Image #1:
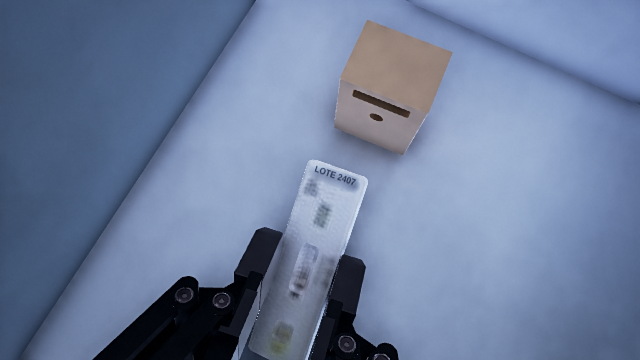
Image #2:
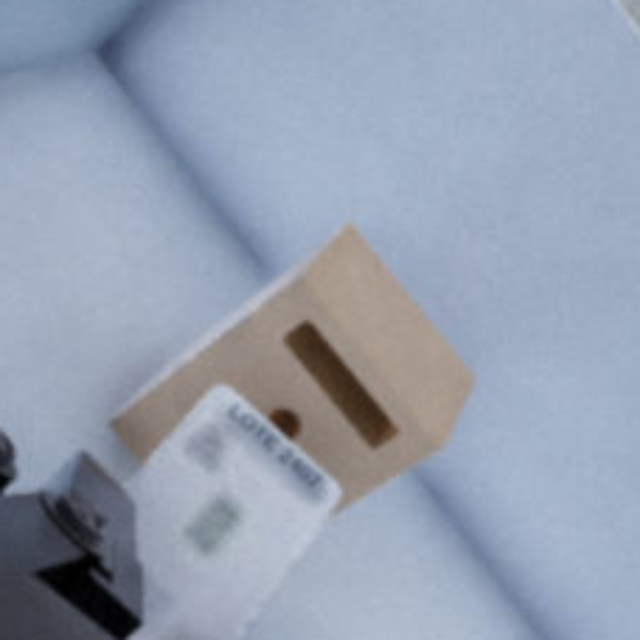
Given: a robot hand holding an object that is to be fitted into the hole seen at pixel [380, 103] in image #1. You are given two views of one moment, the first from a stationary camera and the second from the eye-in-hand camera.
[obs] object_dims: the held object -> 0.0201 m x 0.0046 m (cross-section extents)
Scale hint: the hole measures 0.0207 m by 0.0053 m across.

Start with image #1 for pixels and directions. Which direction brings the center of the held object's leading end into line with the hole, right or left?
right
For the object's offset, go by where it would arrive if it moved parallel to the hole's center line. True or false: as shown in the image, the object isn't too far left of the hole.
False
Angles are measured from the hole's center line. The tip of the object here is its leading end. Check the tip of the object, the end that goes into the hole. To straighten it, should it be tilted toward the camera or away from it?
Away from it
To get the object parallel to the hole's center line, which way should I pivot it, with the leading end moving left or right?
right
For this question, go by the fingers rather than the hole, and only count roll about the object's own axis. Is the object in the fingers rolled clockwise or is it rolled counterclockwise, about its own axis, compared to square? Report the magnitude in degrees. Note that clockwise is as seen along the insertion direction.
counterclockwise, 11°
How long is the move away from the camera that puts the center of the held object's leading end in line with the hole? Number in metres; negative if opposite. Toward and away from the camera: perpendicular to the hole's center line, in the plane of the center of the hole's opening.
0.003
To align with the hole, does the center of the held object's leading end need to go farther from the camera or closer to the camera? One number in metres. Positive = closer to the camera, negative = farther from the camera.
-0.003
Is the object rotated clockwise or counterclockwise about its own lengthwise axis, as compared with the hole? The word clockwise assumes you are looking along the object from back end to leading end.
counterclockwise
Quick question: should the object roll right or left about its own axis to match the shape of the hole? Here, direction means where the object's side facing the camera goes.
right
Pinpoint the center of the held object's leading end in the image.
(339, 168)
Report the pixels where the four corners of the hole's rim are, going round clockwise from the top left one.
(353, 89), (410, 111), (407, 118), (352, 96)
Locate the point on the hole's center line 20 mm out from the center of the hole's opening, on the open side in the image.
(358, 154)
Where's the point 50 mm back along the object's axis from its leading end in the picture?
(291, 311)
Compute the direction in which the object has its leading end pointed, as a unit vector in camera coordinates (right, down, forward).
[0.31, -0.94, -0.11]
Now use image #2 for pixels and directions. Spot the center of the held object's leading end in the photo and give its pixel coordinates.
(277, 441)
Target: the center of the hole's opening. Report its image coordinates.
(341, 385)
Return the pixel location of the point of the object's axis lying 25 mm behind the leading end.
(158, 587)
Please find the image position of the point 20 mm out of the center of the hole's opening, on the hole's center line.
(297, 449)
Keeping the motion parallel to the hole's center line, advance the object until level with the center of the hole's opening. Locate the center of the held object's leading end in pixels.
(342, 351)
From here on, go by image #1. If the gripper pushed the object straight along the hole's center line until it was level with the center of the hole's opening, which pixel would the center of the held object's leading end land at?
(371, 94)
